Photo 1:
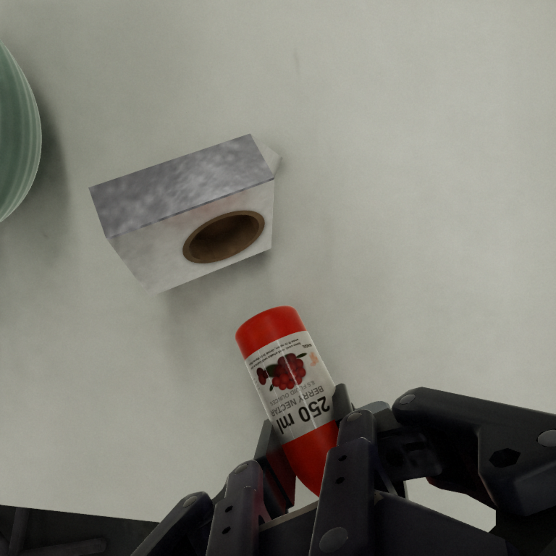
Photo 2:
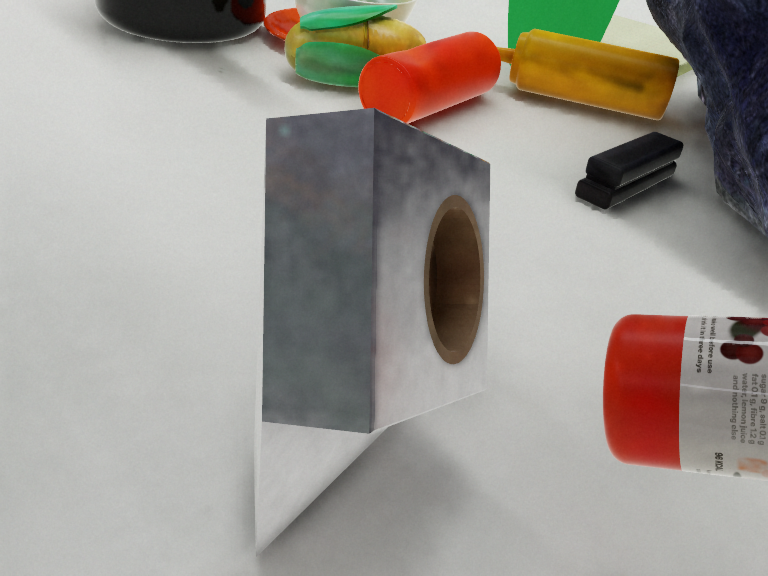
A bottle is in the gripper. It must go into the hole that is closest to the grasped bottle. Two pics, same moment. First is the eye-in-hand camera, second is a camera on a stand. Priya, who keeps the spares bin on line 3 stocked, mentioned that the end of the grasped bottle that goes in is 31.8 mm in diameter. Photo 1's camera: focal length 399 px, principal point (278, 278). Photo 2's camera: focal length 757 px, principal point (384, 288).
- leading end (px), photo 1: (263, 319)
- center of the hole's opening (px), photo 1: (224, 238)
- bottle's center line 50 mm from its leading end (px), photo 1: (311, 421)
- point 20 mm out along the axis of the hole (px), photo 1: (242, 276)
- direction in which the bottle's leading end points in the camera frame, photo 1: [-0.42, -0.84, 0.34]
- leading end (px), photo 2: (613, 387)
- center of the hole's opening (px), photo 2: (456, 279)
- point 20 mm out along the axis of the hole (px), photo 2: (542, 280)
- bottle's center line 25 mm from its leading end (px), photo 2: (741, 396)
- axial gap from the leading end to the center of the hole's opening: 35 mm
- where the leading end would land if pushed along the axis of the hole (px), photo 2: (460, 376)
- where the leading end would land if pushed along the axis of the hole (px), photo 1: (234, 258)
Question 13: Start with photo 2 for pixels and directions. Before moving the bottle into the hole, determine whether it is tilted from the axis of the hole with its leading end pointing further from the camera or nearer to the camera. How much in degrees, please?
further, 0.1°
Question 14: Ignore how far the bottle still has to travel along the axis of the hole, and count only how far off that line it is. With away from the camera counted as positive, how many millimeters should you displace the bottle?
-5 mm
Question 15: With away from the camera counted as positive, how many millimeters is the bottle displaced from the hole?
5 mm
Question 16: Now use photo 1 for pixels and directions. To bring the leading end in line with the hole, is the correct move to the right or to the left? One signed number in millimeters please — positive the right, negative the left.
0
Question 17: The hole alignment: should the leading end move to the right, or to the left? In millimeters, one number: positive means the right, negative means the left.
0
